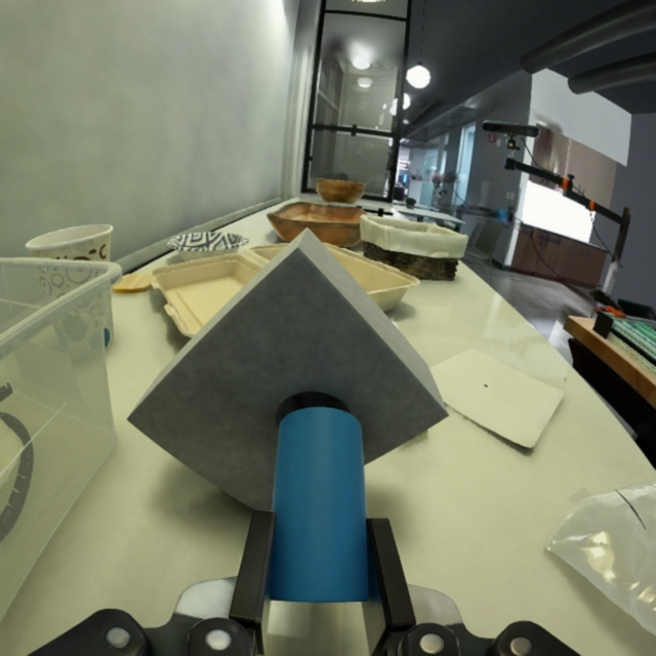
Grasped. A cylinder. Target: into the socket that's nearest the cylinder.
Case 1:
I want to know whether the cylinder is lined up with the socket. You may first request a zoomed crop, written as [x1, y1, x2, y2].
[160, 316, 500, 656]
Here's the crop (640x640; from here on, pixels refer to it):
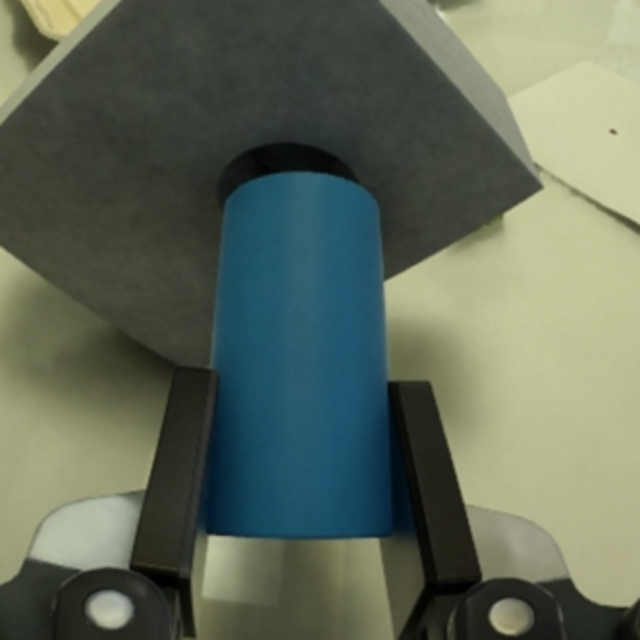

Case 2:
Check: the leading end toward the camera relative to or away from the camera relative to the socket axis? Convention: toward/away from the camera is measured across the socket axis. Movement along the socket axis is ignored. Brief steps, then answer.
Leading end at (301, 212), socket at (289, 200)
Gap along the axis ≈ 9.6 mm
Pushed straight in, it lands at (303, 179)
Its miss has a component of 21.5 px toward the camera
Scale that way ≈ 3.64 px/mm
Offset = 21.5 / 3.64 = 5.9 mm
So: Toward

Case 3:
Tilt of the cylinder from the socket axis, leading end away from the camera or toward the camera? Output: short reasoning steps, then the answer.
If it were straight, the cylinder would be seen about 44° from end-on
It's seen about 60° from end-on
Its rear end leans 60 - 44 = 16° away from the camera, so its leading end points toward the camera
So: Toward

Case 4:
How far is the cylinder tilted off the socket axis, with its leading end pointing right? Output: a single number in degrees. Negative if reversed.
-2

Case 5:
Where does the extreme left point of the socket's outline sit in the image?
(216, 194)

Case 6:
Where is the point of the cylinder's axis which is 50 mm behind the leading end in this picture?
(298, 484)

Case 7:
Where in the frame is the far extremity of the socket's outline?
(286, 249)

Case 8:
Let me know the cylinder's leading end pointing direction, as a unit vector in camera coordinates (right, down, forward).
[0.00, -0.67, 0.74]

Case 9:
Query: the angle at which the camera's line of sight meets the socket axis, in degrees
43 degrees

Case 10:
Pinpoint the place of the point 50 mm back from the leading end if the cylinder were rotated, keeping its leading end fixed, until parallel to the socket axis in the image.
(289, 462)

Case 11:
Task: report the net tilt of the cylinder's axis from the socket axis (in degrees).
16 degrees
